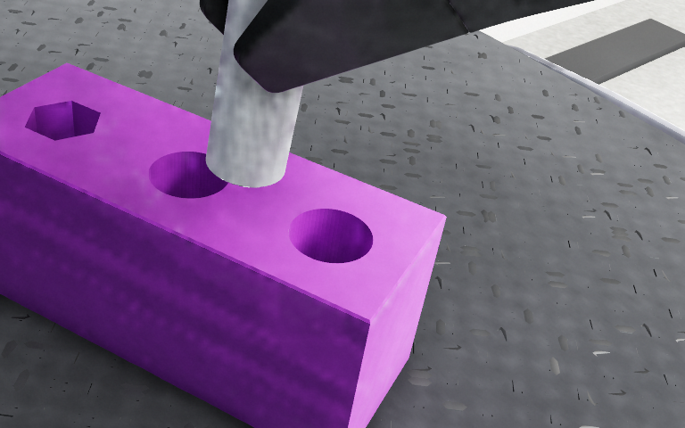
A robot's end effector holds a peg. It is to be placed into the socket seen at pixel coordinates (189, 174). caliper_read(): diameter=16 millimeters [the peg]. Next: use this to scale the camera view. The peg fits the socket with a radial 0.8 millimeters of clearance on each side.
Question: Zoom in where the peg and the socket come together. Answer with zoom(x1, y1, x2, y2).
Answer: zoom(70, 10, 400, 340)
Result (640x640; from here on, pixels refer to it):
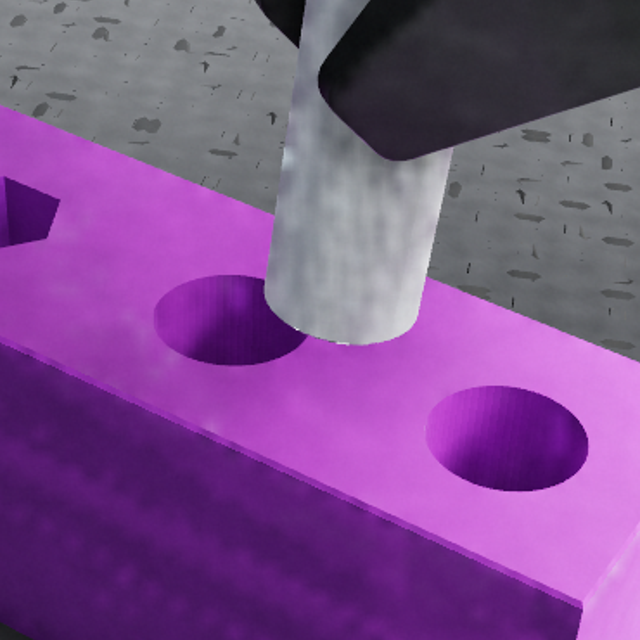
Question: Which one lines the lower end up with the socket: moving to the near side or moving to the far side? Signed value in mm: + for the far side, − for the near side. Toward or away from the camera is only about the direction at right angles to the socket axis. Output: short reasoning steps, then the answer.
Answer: Lower end at (341, 303), socket at (232, 318)
Gap along the axis ≈ 10.7 mm
Pushed straight in, it lands at (335, 384)
Its miss has a component of 60.9 px to the near side
Scale that way ≈ 5.41 px/mm
Offset = 60.9 / 5.41 = 11.3 mm
=> 11.3
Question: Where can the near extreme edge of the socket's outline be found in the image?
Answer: (228, 365)
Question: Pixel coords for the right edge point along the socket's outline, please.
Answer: (311, 322)
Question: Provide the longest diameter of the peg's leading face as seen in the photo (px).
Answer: 155 px
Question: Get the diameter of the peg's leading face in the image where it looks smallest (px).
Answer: 83 px
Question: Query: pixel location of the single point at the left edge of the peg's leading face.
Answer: (263, 293)
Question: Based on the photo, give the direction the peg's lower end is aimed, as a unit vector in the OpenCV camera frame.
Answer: [-0.22, 0.80, 0.56]
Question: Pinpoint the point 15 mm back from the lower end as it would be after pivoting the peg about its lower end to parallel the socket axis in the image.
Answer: (349, 177)
